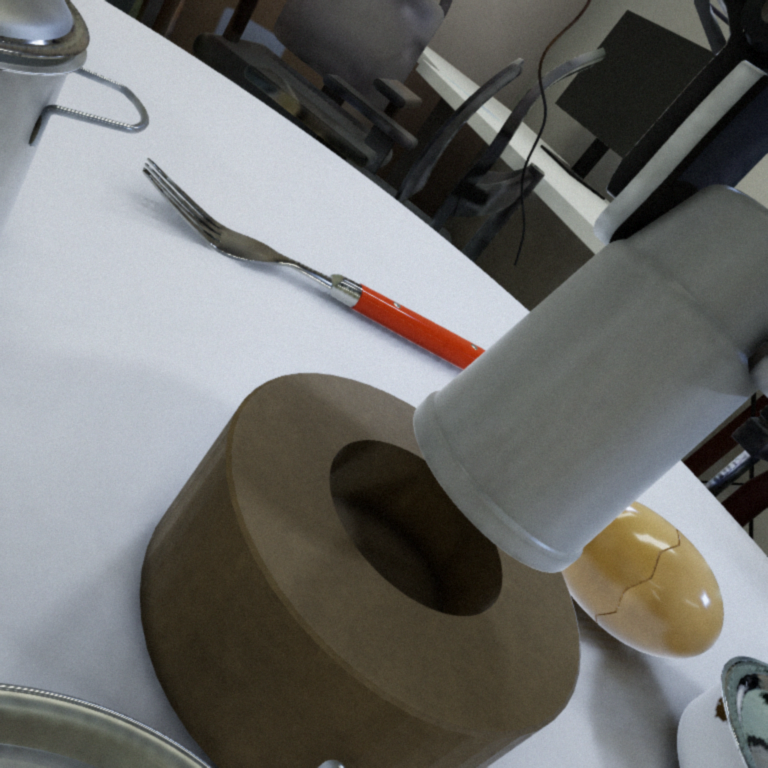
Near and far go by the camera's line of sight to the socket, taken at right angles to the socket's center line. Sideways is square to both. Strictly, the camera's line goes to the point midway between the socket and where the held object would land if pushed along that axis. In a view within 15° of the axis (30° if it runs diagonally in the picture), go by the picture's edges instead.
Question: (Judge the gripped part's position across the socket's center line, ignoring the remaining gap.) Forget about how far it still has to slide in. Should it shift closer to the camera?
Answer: No

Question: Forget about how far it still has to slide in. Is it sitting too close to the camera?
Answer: Yes

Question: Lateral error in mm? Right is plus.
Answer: 5.3 mm

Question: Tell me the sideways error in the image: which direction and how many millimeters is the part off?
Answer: Right, 5.3 mm

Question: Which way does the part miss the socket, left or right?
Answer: right

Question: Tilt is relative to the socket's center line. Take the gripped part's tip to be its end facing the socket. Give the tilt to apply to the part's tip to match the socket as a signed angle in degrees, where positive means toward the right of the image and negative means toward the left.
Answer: +3°

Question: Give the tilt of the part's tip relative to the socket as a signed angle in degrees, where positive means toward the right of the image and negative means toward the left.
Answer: -3°

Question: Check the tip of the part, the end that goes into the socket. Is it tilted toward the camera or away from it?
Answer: Toward the camera
